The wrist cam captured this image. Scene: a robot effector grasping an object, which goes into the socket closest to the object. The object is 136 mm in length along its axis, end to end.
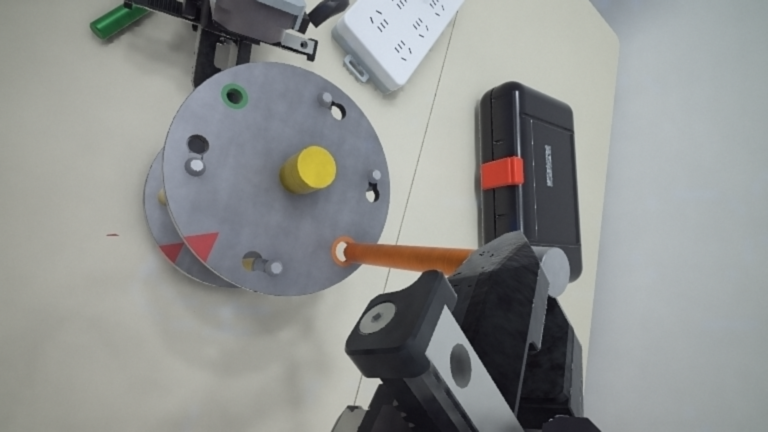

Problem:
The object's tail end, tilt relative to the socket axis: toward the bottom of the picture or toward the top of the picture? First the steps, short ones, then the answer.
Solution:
Leading end at [349, 252]
50 mm back along its center line: [398, 257]
If it were straight, that would be at [400, 248]
The difference has a component of 7.9 px toward the bottom of the picture
At about 2.01 px/mm, that's 7.9 / 2.01 = 3.9 mm
Its tail end leans asin(3.9 / 50) = 4° that way, so its leading end points toward the top of the picture
Answer: down
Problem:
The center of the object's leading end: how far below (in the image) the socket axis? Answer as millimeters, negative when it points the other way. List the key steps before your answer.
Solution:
Leading end at [349, 252], socket at [345, 251]
Gap along the axis ≈ 2.5 mm
Pushed straight in, it lands at [347, 252]
Its miss has a component of 1.1 px toward the bottom of the picture
Scale that way ≈ 1.65 px/mm
Offset = 1.1 / 1.65 = 0.7 mm
Answer: 0.7
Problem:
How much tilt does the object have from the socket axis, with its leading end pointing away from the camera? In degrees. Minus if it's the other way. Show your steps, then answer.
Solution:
Leading end at [349, 252]
50 mm back along its center line: [398, 257]
If it were straight, that would be at [400, 248]
The difference has a component of 1.9 px nearer to the camera
At about 1.59 px/mm, that's 1.9 / 1.59 = 1.2 mm
Its tail end leans asin(1.2 / 50) = 1° that way, so its leading end points further from the camera
Answer: 1
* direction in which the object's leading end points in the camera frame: [-0.56, 0.03, 0.83]
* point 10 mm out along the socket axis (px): [353, 250]
